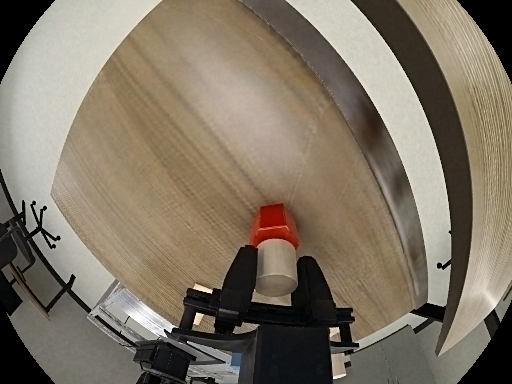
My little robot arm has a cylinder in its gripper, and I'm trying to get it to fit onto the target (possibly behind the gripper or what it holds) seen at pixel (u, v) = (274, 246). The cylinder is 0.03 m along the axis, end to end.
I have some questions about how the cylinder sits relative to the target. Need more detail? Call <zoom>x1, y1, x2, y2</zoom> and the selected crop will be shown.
<zoom>210, 200, 350, 340</zoom>
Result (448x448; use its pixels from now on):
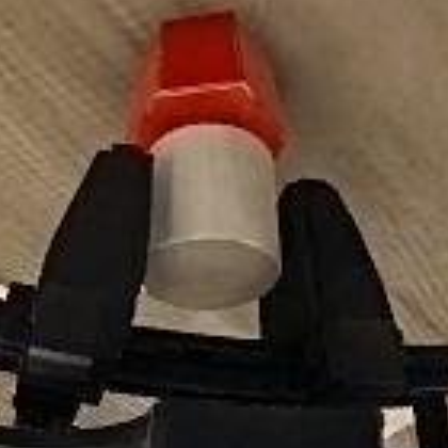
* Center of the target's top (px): (205, 150)
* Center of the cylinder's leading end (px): (209, 167)
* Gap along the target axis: 12 mm
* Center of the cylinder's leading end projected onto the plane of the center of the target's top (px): (207, 136)
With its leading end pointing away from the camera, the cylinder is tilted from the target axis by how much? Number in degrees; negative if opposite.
-10
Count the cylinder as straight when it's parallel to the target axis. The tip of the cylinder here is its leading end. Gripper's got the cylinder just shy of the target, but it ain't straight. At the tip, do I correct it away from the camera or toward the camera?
Away
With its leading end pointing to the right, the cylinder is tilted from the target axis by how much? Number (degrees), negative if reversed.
2
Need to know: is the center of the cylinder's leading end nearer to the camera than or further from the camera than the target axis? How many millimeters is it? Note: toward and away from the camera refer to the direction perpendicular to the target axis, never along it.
4 mm nearer
